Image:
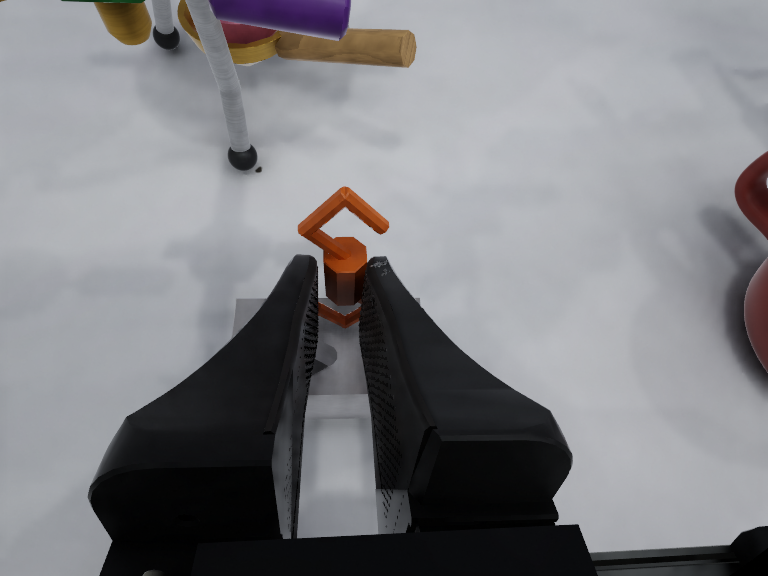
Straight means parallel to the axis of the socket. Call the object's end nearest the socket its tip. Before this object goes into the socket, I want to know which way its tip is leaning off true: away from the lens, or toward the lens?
Toward the lens

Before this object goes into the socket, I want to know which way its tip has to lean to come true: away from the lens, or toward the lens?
Away from the lens

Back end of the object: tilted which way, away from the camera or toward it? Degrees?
Away from the camera, 3°

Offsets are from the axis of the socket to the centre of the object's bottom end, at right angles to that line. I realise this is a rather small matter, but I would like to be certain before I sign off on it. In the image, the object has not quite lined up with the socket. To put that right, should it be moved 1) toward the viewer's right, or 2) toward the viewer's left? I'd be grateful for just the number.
2

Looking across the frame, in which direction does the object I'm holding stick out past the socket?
To the right.

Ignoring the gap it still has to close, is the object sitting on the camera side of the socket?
No

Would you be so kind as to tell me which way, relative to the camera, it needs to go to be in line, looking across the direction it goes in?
Toward the camera
